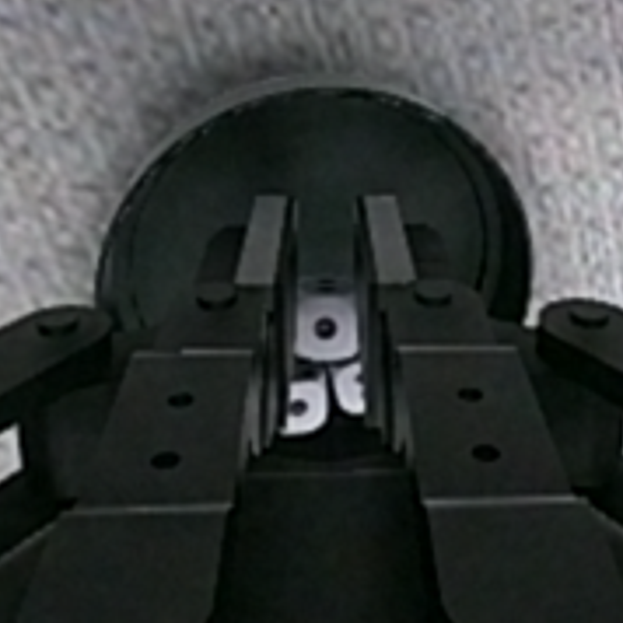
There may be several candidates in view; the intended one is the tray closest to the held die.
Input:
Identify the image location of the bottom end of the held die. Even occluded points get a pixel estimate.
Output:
(325, 305)

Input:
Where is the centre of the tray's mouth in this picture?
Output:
(323, 299)

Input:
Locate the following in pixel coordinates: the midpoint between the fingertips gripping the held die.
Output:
(326, 266)

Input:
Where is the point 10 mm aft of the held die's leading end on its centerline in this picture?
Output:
(325, 325)

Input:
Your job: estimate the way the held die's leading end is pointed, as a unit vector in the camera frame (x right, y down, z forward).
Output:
[-0.03, -0.15, 0.99]

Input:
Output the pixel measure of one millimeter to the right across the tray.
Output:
5.5

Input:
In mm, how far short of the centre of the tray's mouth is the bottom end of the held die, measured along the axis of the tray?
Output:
1 mm

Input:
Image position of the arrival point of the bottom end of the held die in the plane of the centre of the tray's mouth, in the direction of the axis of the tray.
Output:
(324, 301)

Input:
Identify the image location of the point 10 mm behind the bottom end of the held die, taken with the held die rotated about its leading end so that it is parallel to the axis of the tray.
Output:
(334, 334)

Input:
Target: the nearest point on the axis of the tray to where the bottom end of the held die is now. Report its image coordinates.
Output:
(324, 303)

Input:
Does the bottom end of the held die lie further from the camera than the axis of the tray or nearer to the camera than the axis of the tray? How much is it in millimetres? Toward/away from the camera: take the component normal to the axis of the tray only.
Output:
Further, 1 mm

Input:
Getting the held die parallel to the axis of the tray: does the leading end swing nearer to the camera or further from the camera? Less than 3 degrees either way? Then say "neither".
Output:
Nearer

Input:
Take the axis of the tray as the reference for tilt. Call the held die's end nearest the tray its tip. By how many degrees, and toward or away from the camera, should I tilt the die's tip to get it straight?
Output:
12 degrees, toward the camera.

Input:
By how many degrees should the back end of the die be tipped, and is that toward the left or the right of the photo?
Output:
6°, toward the right.

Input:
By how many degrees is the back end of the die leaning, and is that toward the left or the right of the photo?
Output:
6°, toward the left.
